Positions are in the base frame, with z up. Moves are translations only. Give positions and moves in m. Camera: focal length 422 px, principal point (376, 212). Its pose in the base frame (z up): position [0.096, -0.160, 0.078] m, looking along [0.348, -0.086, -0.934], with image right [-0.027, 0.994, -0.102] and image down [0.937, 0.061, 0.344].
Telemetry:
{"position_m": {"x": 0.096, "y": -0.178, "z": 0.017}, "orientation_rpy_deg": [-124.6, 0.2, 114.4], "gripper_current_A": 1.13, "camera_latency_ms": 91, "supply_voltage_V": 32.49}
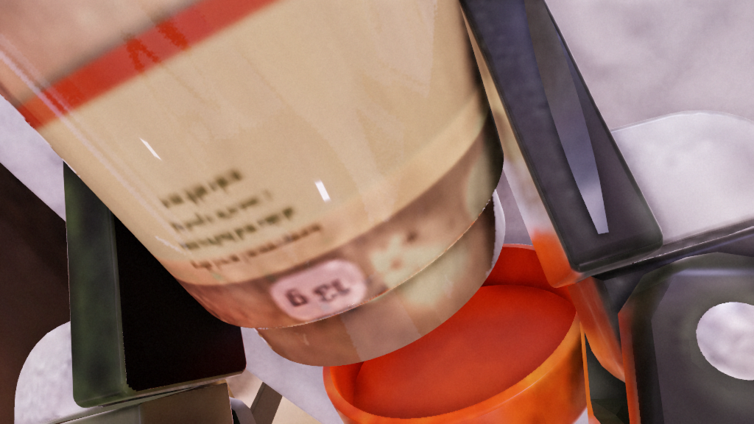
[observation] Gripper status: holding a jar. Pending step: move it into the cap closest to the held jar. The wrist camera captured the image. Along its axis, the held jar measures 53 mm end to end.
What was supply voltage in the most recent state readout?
32.49 V
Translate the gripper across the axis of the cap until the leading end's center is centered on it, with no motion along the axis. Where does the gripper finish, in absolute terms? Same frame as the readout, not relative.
{"x": 0.094, "y": -0.173, "z": 0.016}
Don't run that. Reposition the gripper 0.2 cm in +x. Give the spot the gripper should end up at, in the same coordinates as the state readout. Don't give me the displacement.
{"x": 0.098, "y": -0.178, "z": 0.017}
